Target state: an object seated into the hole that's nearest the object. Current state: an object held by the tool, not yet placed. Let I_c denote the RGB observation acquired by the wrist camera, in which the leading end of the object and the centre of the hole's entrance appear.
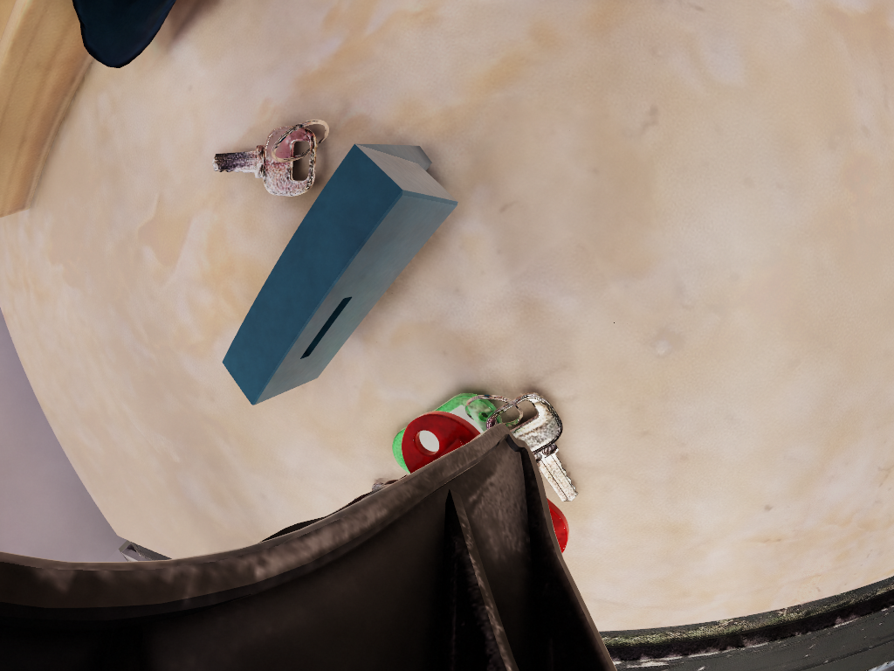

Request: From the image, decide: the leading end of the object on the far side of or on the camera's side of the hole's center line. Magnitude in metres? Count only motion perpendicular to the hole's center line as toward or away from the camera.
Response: camera's side, 0.0024 m
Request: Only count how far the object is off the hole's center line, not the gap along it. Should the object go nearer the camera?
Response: No
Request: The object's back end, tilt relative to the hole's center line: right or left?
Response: right
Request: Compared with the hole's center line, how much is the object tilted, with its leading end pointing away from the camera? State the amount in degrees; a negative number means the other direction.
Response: 4
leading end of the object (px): (410, 422)
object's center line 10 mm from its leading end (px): (439, 451)
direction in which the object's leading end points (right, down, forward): [-0.71, -0.68, 0.19]
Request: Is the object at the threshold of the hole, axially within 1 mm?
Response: no
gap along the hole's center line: 0.0328 m
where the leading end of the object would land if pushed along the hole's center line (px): (326, 323)
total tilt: 5°
